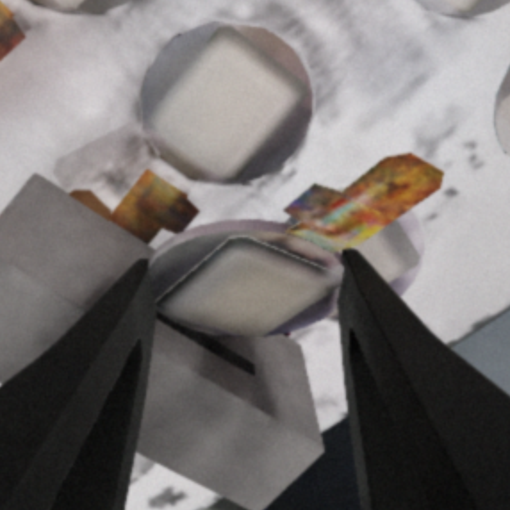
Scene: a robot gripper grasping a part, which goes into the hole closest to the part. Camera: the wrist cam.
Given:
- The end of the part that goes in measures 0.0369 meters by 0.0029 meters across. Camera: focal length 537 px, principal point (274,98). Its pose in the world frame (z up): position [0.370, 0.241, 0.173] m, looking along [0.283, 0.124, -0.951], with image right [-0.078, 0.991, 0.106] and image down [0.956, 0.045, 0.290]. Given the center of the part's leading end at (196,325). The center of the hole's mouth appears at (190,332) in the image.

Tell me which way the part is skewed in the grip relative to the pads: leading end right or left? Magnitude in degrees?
Left, 34 degrees
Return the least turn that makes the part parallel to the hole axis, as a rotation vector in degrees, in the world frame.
[-15, -19, -5]
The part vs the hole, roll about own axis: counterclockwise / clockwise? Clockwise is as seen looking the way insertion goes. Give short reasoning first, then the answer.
Across its leading end, its midline runs from (167,316) to (224,333)
Matched to the hole, that would run from (168,311) to (223,339)
So it's rolled about 11° counterclockwise
Answer: Counterclockwise
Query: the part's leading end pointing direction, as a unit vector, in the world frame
[0.78, -0.48, -0.41]
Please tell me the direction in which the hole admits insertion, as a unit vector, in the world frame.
[0.80, -0.60, 0.00]
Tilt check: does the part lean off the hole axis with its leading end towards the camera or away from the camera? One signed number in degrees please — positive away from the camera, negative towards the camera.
+24
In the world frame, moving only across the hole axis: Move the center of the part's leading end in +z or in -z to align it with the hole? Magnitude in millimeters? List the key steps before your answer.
Move right ≈ 0.2 mm, along [0.54, 0.72, 0.44]
Move away from the camera ≈ 0.0 mm, along [0.27, 0.36, -0.90]
z: 0.2 × 0.44 + 0.0 × -0.9 = 0.1 mm
Answer: +z, 0.1 mm
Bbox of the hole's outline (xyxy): [120, 283, 255, 375]
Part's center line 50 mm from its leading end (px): (338,219)
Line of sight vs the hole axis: 58 degrees
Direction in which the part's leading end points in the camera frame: [-0.58, 0.60, 0.55]
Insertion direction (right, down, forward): [-0.66, 0.74, 0.15]
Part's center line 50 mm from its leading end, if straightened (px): (346,166)
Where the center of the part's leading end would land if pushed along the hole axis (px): (190,331)
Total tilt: 25 degrees
